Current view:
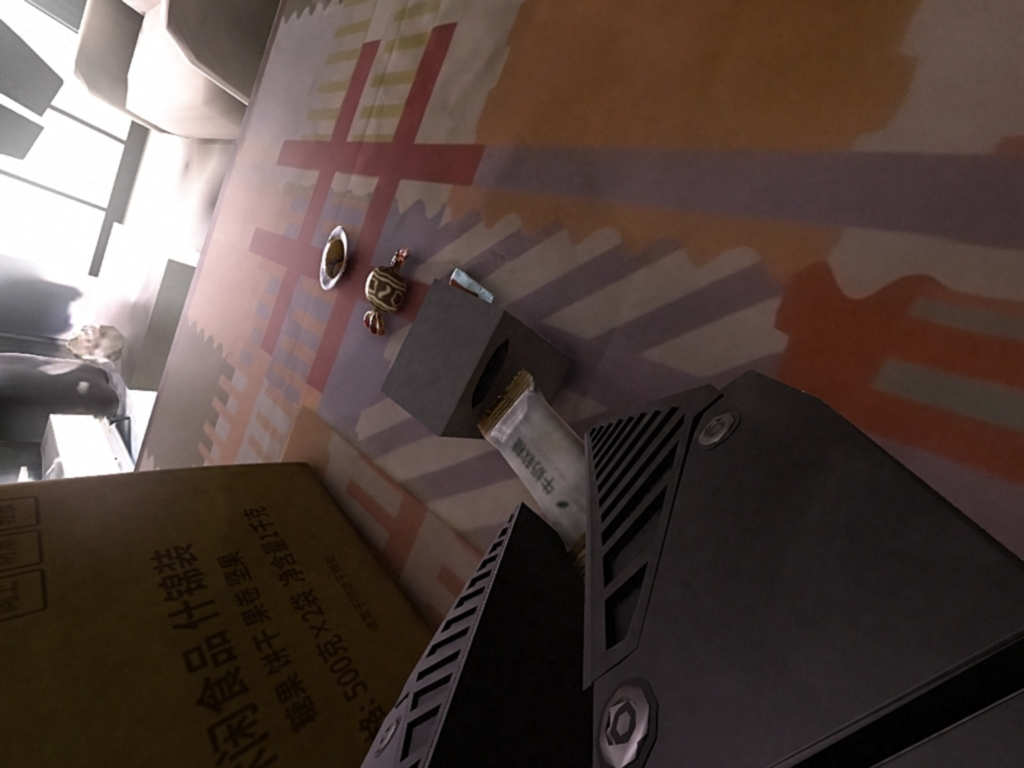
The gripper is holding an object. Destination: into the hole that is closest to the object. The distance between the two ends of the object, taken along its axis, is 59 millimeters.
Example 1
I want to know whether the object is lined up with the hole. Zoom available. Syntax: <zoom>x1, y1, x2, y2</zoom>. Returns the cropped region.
<zoom>390, 260, 680, 550</zoom>
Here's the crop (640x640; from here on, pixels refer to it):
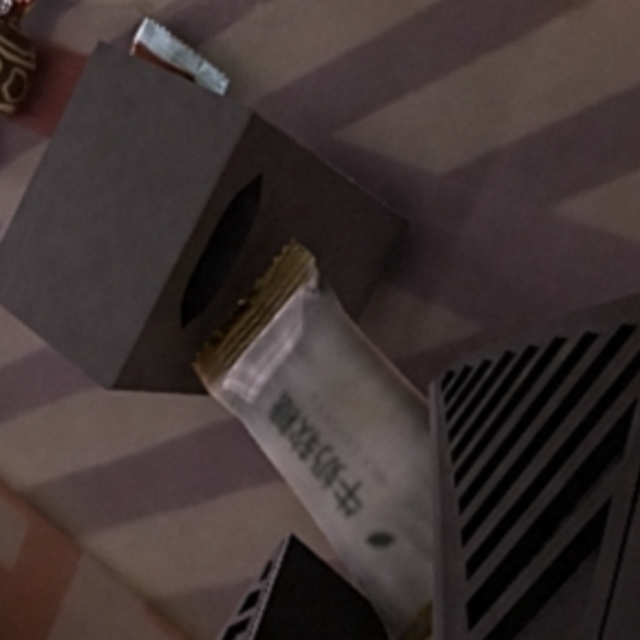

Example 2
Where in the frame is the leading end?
(240, 300)

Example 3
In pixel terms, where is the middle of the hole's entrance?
(222, 251)

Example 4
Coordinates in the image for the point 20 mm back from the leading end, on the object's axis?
(319, 395)

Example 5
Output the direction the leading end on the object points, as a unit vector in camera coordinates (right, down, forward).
[-0.55, -0.62, 0.56]

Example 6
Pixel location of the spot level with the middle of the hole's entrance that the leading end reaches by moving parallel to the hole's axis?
(220, 288)

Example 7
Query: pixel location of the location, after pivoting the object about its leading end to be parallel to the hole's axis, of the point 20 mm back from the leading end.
(347, 367)

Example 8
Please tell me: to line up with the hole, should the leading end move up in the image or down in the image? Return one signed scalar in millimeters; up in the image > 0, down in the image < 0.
4.8

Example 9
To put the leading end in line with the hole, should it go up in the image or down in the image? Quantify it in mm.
4.8 mm up

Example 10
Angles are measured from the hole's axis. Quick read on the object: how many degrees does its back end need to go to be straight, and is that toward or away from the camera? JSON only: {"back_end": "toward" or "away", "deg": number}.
{"back_end": "away", "deg": 5}

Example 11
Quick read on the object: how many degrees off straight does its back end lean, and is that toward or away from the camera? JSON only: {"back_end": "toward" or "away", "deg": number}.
{"back_end": "toward", "deg": 5}

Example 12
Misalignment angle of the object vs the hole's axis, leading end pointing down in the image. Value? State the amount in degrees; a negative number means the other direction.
-15

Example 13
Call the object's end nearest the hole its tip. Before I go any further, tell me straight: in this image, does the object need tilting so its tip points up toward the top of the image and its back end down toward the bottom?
No

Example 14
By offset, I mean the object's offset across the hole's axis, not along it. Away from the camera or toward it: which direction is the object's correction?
Toward the camera.

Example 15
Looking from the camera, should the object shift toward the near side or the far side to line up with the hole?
Near side
